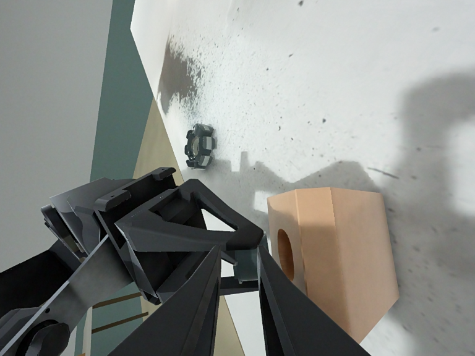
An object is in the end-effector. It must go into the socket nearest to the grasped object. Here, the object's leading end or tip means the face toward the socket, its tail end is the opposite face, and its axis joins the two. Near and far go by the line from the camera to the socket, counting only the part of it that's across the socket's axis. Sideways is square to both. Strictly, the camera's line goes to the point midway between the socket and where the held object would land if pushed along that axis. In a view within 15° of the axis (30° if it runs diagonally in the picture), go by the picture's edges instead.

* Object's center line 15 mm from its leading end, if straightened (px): (246, 256)
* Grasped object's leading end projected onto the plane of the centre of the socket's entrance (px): (281, 253)
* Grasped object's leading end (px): (269, 254)
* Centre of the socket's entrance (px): (284, 253)
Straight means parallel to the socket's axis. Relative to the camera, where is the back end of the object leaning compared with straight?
Away from the camera
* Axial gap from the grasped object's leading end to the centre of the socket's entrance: 8.2 mm
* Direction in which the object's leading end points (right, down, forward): [0.99, -0.14, -0.09]
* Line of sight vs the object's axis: 88.9°
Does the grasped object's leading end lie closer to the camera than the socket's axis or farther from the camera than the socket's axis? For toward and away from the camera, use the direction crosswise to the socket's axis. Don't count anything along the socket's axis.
Farther
